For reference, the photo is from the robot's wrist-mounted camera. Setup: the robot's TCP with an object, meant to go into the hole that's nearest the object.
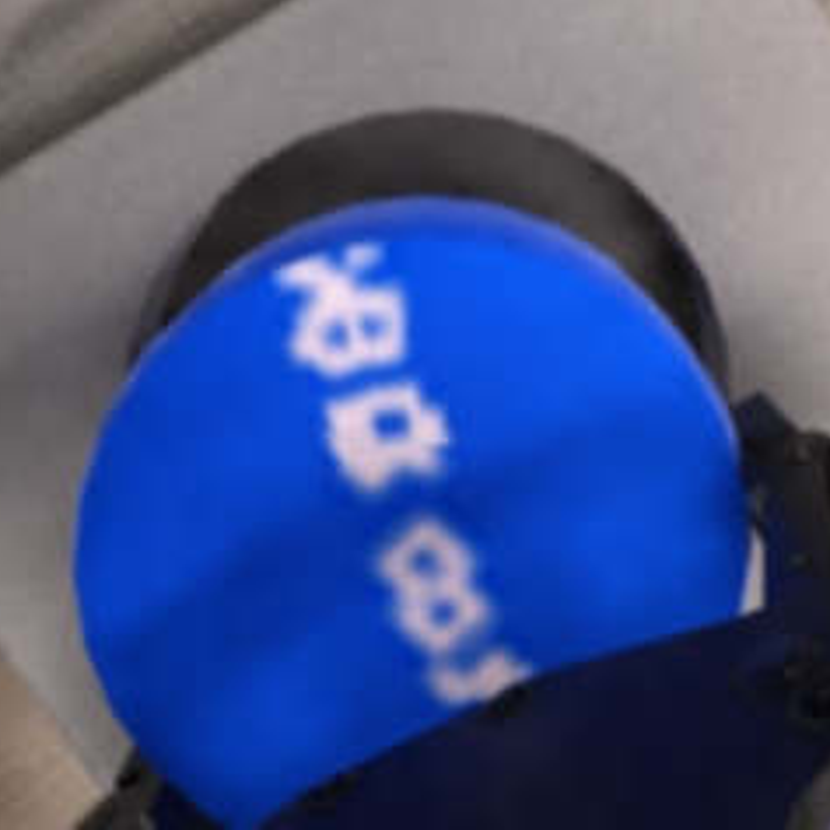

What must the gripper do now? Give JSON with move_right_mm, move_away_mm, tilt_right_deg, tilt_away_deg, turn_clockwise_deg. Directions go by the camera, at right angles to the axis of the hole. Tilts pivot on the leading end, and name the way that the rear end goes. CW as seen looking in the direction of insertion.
{"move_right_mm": 0.5, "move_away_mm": -8.1, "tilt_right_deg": 0, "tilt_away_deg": -2, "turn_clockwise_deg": 0}

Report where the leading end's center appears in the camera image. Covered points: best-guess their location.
(424, 480)

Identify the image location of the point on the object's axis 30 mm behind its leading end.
(419, 587)

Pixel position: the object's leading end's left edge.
(126, 472)

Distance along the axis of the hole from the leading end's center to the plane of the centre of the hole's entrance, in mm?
3 mm

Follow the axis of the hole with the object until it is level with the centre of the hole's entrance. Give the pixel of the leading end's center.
(425, 474)
